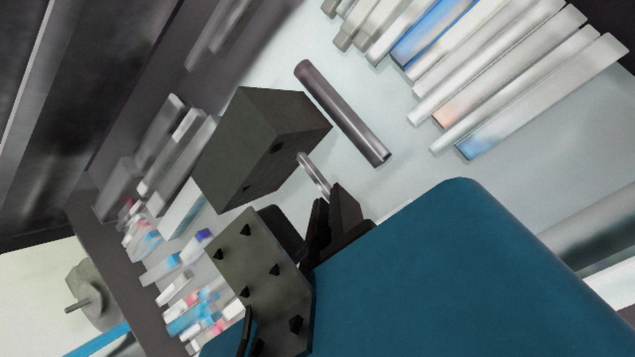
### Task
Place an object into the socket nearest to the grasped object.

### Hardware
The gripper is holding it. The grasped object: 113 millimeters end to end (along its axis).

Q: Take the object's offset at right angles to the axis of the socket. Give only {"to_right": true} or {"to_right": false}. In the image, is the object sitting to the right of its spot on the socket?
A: {"to_right": true}
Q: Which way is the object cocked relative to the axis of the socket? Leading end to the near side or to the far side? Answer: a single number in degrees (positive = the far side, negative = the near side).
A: -0.6
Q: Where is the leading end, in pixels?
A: (297, 152)
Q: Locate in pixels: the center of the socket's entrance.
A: (276, 148)
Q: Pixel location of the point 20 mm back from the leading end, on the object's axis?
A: (314, 173)
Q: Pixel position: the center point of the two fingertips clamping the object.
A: (336, 202)
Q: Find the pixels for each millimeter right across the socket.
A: 1.4
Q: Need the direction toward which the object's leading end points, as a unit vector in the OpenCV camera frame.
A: [-0.60, -0.78, 0.16]
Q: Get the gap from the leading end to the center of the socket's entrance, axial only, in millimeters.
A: 12.6
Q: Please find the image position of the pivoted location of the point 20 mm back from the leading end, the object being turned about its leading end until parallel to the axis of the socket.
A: (314, 173)
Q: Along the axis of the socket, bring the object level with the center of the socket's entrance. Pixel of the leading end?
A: (287, 139)
